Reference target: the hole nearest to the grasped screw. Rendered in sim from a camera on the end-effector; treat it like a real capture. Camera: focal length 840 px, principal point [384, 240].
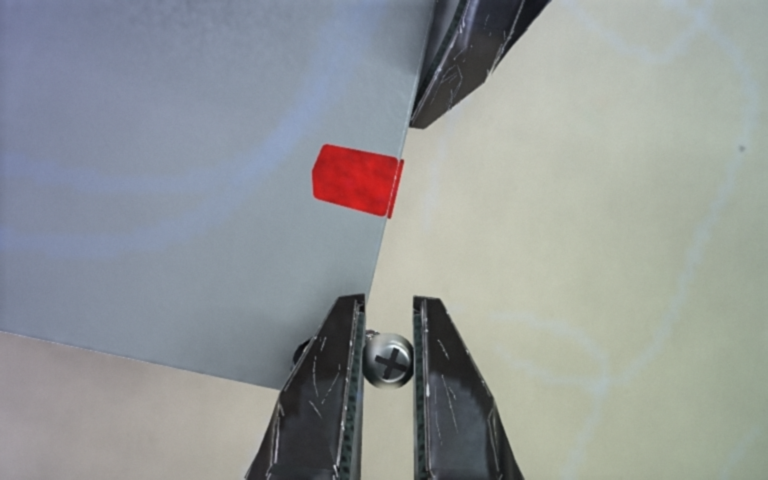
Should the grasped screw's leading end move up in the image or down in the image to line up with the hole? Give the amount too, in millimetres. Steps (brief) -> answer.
Leading end at [368, 342], hole at [318, 364]
Gap along the axis ≈ 1.5 mm
Pushed straight in, it lands at [367, 340]
Its miss has a component of 22.6 px up in the image
Scale that way ≈ 6.45 px/mm
Offset = 22.6 / 6.45 = 3.5 mm
=> down, 3.5 mm
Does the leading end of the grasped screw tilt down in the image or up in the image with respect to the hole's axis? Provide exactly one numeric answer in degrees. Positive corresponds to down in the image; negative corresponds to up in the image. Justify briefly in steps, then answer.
Leading end at [368, 342]
20 mm back along its center line: [386, 359]
If it were straight, that would be at [385, 360]
The difference has a component of 0.8 px up in the image
At about 7.67 px/mm, that's 0.8 / 7.67 = 0.1 mm
Its tail end leans asin(0.1 / 20) = 0° that way
=> 0
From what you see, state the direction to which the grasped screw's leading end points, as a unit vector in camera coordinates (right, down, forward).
[-0.13, 0.01, 0.99]
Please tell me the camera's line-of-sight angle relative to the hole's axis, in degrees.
9°
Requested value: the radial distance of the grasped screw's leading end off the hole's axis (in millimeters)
8.4 mm
